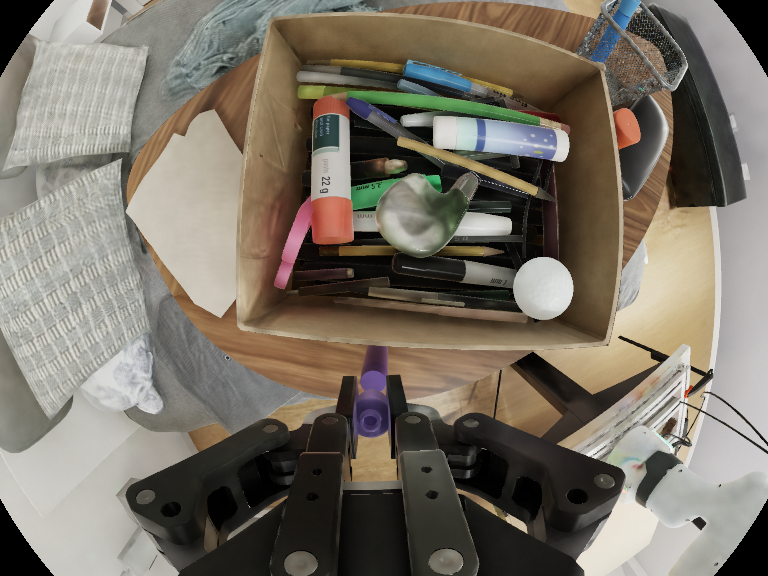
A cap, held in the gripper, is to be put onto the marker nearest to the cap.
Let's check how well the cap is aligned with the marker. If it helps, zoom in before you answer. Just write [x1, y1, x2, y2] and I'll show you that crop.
[320, 340, 430, 450]
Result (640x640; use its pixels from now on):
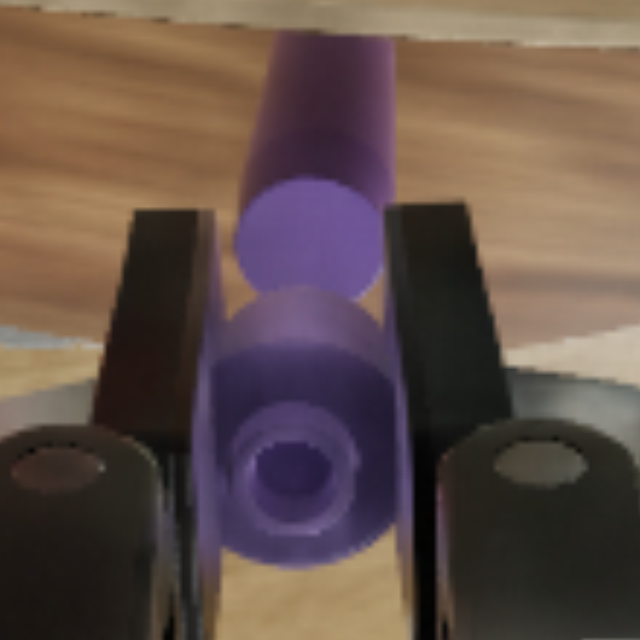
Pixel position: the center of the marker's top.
(310, 247)
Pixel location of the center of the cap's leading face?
(303, 374)
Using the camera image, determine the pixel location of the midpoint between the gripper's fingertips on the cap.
(305, 315)
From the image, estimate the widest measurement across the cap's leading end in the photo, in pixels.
191
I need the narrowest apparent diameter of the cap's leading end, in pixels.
176
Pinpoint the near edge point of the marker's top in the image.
(314, 176)
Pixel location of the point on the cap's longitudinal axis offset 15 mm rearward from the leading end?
(300, 430)
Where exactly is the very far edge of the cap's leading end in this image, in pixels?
(298, 461)
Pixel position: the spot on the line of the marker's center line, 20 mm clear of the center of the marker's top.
(305, 336)
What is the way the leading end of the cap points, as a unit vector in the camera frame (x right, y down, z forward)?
[-0.02, 0.09, 1.00]
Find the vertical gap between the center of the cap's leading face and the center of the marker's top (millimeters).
31.8
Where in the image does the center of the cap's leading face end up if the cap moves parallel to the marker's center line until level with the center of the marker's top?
(311, 226)
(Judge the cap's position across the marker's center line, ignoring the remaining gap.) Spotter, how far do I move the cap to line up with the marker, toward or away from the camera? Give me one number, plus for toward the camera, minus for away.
-2.4 mm
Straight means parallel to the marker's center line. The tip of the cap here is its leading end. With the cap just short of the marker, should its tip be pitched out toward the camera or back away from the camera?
Out toward the camera
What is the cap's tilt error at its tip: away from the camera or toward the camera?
The tip is off by 11° away from the camera.
